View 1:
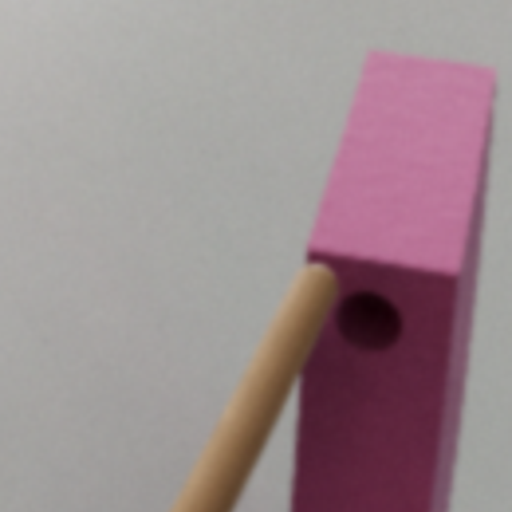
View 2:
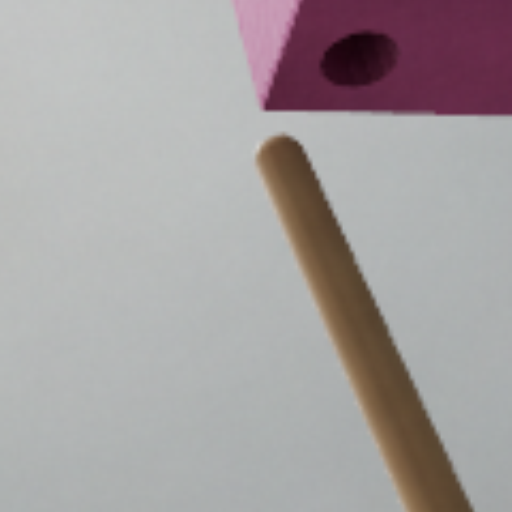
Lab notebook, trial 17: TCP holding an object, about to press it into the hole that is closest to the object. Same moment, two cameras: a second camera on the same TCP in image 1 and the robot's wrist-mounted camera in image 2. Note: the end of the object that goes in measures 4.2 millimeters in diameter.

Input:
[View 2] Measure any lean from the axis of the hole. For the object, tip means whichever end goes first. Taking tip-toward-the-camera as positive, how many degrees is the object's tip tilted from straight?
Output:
15 degrees
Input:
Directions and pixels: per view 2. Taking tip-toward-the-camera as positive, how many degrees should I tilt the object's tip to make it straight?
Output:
-15 degrees
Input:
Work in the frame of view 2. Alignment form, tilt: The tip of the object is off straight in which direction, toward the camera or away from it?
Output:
The tip is off straight by 15° toward the camera.
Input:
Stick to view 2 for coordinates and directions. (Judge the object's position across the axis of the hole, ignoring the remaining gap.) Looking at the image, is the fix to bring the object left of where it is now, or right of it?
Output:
The fix is to bring it right.
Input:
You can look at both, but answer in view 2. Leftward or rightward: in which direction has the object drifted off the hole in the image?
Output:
Leftward
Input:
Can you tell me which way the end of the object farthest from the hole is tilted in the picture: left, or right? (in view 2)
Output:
Right
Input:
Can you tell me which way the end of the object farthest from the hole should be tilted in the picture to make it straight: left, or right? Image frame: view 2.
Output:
Left
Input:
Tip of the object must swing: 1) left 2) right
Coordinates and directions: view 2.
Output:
2
